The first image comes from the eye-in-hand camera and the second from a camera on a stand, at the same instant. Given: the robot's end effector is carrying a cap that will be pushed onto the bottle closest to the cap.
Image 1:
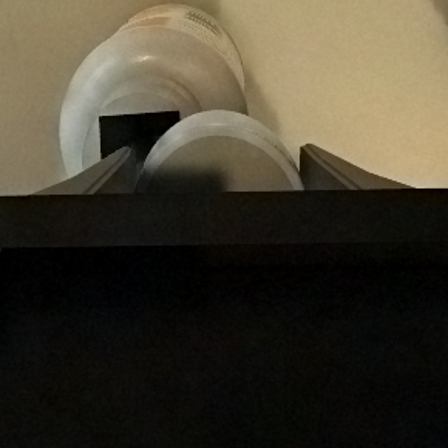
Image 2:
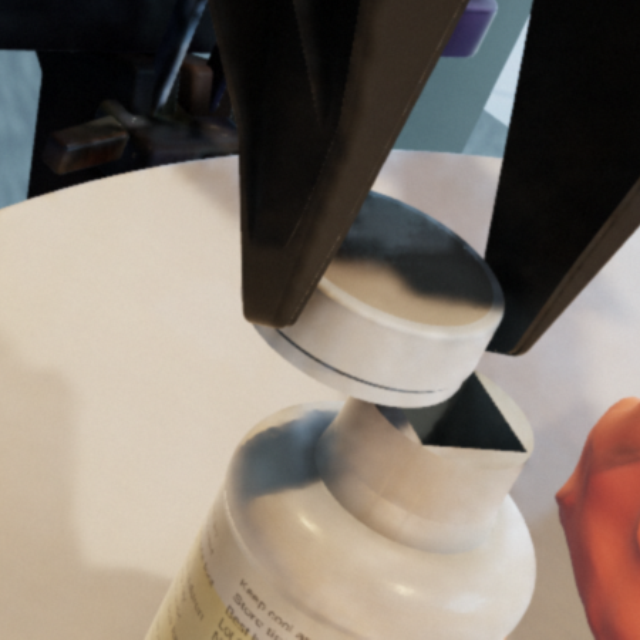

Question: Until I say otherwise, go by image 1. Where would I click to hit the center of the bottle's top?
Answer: [141, 158]
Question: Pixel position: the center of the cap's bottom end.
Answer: [220, 197]
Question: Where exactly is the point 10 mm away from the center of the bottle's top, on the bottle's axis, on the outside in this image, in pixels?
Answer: [136, 172]
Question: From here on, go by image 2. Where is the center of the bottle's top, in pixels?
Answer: [449, 406]
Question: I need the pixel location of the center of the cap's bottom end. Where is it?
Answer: [354, 327]
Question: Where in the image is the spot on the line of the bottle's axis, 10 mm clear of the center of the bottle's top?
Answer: [475, 358]
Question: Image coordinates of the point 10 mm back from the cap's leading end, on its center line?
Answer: [379, 277]
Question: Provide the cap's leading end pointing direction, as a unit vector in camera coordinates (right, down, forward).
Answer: [-0.41, 0.78, 0.47]
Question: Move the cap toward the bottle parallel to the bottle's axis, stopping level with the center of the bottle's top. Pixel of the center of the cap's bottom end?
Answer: [333, 369]
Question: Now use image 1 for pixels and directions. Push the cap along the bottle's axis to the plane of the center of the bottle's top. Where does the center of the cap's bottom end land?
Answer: [220, 183]
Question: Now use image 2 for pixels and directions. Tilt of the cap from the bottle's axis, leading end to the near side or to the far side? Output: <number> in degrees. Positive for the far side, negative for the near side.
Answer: 1
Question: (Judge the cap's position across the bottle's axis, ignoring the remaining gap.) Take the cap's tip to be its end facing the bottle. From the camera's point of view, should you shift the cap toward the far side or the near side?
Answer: The far side
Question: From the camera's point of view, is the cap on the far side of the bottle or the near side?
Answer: The near side
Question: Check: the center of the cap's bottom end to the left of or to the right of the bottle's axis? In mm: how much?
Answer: 19 mm left
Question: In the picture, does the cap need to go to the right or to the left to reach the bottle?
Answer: It needs to go to the right.
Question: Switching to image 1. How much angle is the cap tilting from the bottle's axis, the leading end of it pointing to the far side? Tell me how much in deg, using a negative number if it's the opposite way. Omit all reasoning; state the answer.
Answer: 1
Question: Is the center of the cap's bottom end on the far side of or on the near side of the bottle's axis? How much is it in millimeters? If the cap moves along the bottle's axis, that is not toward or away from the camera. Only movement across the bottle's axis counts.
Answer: 1 mm to the far side
